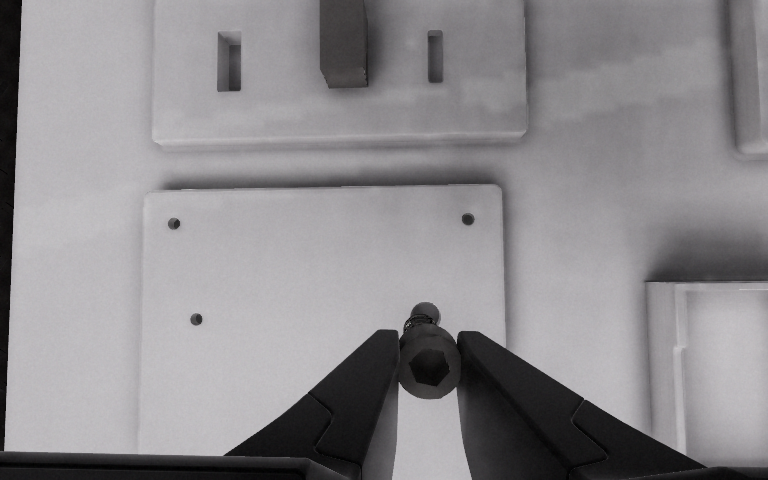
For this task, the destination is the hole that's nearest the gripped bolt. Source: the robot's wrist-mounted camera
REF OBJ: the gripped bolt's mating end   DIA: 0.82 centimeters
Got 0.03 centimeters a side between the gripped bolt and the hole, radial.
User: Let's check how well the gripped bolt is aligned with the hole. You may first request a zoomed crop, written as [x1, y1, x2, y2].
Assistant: [370, 270, 470, 370]
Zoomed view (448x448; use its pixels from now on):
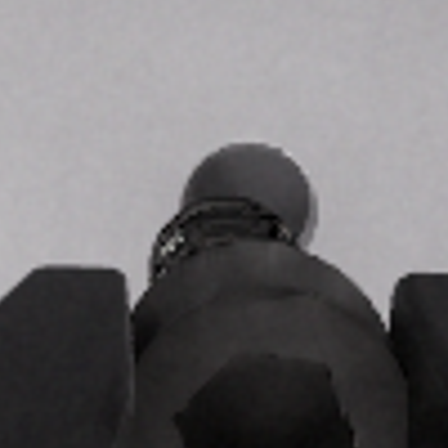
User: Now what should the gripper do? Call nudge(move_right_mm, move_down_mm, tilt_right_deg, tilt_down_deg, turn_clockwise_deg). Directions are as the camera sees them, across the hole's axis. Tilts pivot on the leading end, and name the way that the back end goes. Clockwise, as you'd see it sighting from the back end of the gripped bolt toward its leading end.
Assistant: nudge(2.0, -0.9, -3, -8, 0)
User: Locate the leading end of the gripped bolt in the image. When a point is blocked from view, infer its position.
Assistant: x=224, y=268
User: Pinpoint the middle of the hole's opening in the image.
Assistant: x=249, y=210
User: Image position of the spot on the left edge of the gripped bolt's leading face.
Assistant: x=146, y=269
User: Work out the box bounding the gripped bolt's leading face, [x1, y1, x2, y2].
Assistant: [147, 193, 300, 343]
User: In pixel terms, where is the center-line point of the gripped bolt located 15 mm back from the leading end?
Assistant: x=244, y=347
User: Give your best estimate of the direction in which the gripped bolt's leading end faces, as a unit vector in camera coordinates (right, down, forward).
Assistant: [0.00, -0.08, 1.00]
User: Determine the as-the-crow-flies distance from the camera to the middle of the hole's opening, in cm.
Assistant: 16.1 cm
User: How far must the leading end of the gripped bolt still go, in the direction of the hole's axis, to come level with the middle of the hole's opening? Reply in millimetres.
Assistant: Can't tell exactly when looking along the axis: about 17 to 34 mm. A side view would help.
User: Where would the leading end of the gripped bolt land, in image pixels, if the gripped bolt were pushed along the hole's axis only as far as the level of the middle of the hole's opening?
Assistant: x=219, y=223
